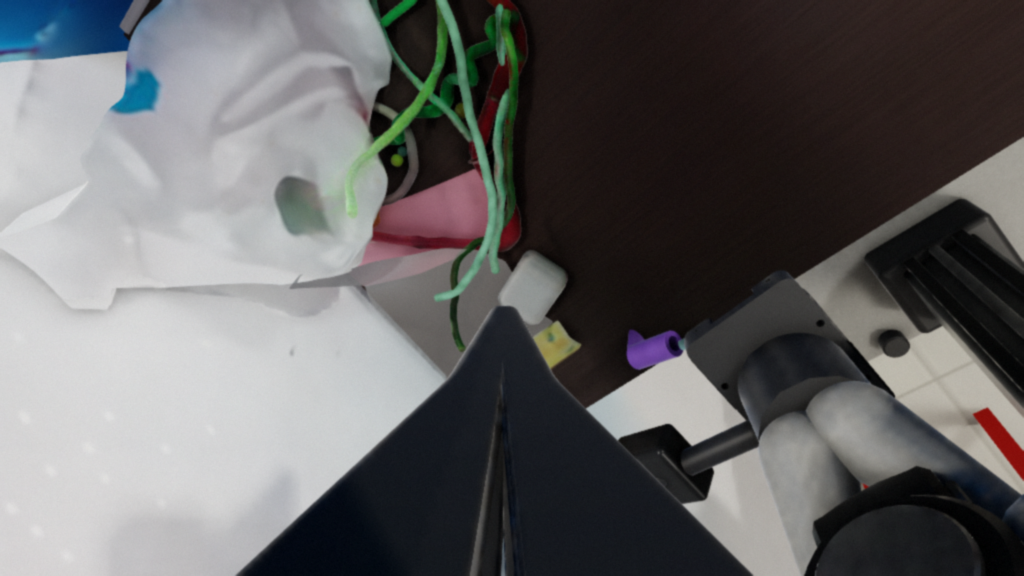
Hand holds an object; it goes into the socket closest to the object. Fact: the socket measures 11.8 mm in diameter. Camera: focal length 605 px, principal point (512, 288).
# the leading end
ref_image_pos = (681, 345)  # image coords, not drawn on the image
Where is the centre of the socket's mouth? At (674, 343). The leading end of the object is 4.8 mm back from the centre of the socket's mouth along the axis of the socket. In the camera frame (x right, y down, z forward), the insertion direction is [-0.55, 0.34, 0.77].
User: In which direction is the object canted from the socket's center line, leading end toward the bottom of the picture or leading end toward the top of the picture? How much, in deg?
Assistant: Unclear from this view: somewhere between 1 deg up and 27 deg down. A closer look or another angle would help.
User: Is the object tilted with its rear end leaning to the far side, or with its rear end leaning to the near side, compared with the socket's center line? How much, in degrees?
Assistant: Hard to tell from this view: somewhere between 7 deg to the near side and 22 deg to the far side. I'd look again from closer, or from another side.
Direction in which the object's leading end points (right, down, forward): [-0.64, 0.47, 0.60]
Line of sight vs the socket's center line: 51 deg
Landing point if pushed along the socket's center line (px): (676, 347)
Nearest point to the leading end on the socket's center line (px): (679, 341)
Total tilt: 13 deg
